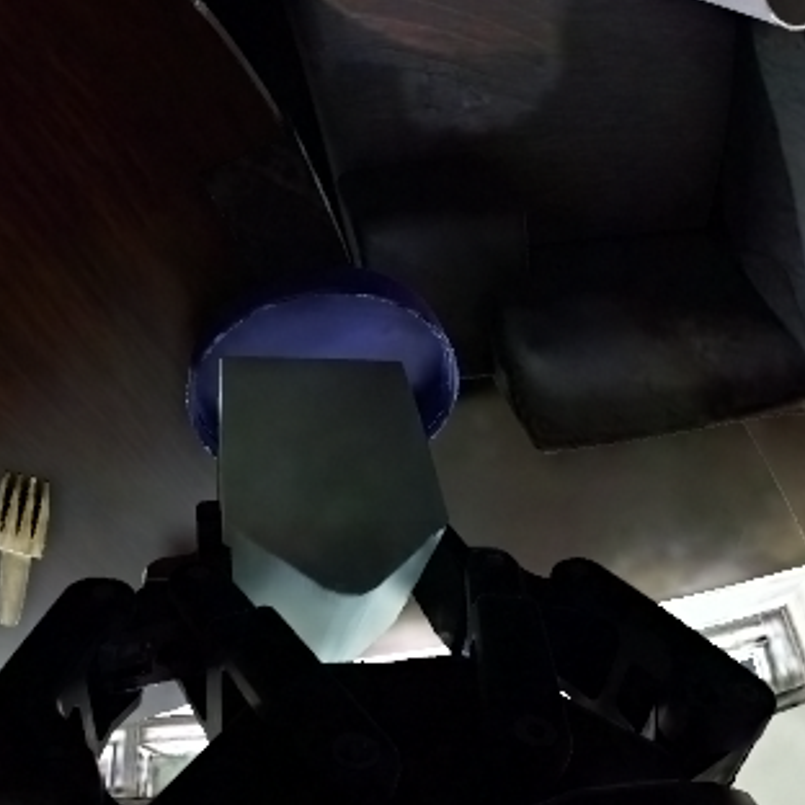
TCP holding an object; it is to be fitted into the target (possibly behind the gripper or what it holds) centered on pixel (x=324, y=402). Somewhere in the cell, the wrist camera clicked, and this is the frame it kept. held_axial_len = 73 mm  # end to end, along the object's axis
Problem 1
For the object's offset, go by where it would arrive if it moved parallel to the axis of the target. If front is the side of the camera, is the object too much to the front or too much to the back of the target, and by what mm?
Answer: Too much to the front, 15.1 mm.
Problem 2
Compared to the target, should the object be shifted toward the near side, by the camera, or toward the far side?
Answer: Toward the far side, 15.1 mm.
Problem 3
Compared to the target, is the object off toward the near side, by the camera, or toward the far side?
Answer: Toward the near side, 15.1 mm.
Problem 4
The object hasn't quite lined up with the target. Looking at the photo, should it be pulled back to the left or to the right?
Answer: It should be pulled back to the right.
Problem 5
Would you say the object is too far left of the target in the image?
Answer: Yes
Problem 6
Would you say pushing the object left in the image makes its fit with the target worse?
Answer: Yes
